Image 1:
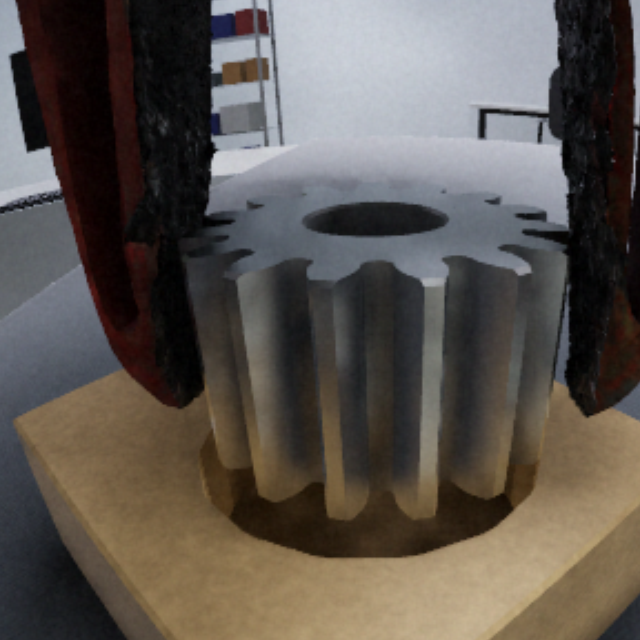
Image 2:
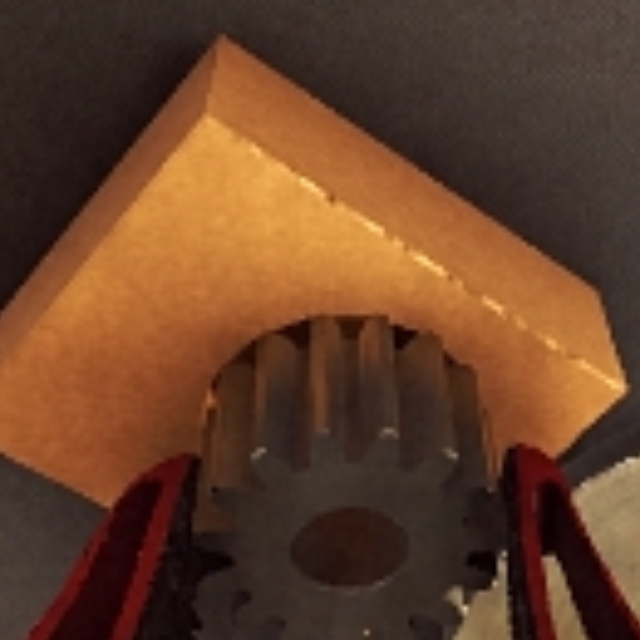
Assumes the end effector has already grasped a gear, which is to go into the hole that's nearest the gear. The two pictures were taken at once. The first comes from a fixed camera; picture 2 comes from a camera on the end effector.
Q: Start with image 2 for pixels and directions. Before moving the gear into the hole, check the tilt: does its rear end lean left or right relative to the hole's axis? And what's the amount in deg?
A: right, 1°

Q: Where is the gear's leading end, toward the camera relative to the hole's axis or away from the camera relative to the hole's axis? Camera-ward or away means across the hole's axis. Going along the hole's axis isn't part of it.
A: toward

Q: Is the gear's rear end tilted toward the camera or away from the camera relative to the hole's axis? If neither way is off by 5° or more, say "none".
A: none
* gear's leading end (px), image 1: x=379, y=412
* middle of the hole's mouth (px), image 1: x=368, y=438
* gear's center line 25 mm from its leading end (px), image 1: x=375, y=219
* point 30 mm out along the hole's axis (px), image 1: x=359, y=198
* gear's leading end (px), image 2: x=347, y=423
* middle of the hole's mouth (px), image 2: x=341, y=430
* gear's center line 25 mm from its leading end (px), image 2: x=350, y=549
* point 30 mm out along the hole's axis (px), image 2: x=343, y=580
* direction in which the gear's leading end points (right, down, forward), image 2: [-0.05, -0.49, 0.87]
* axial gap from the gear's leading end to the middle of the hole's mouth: 2 mm
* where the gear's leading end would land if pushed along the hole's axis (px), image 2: x=347, y=414
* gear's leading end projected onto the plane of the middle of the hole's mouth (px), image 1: x=379, y=426

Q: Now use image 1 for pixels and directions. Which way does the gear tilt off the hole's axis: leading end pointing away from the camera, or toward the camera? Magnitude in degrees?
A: away, 1°

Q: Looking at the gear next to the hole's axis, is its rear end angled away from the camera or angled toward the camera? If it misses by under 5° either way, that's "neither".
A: neither
